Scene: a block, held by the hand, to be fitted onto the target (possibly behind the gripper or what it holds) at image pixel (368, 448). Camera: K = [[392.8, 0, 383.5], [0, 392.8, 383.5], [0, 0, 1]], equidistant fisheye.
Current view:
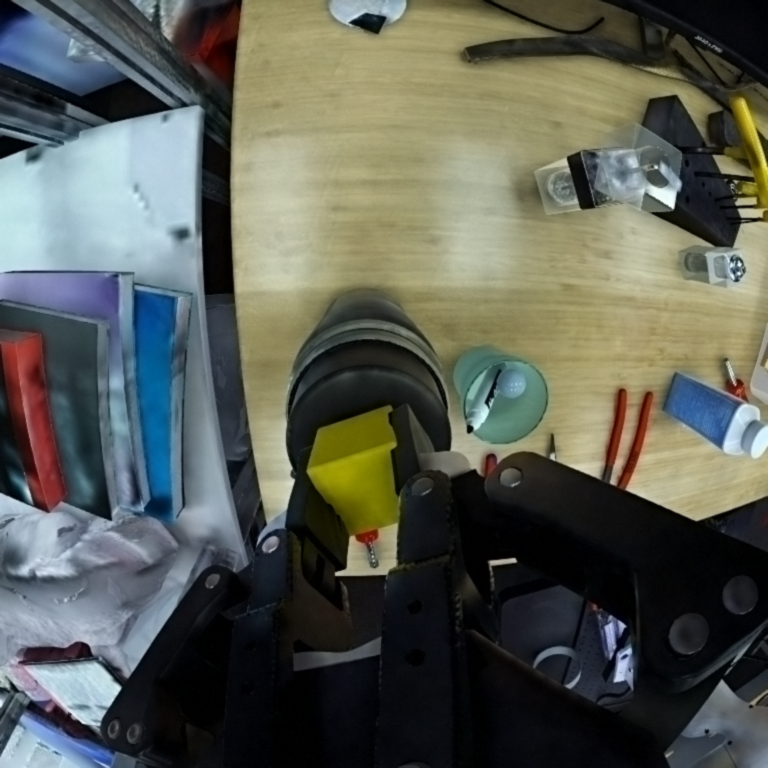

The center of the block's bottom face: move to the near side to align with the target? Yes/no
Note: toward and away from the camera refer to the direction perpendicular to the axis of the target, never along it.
no
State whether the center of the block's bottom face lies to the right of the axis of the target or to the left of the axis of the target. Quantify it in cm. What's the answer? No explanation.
left, 0.04 cm
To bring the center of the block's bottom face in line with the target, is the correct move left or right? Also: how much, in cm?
right, 0.04 cm
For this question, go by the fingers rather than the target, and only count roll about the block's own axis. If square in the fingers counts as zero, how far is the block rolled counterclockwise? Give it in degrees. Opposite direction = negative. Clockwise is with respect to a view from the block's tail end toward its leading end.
-6
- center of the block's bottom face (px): (367, 448)
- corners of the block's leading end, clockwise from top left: (317, 428), (390, 401), (416, 467), (348, 490)
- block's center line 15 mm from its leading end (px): (368, 471)
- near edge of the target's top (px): (367, 369)
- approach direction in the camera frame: [-0.05, -0.32, 0.95]
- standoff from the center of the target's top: 0.99 cm
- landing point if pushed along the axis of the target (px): (367, 436)
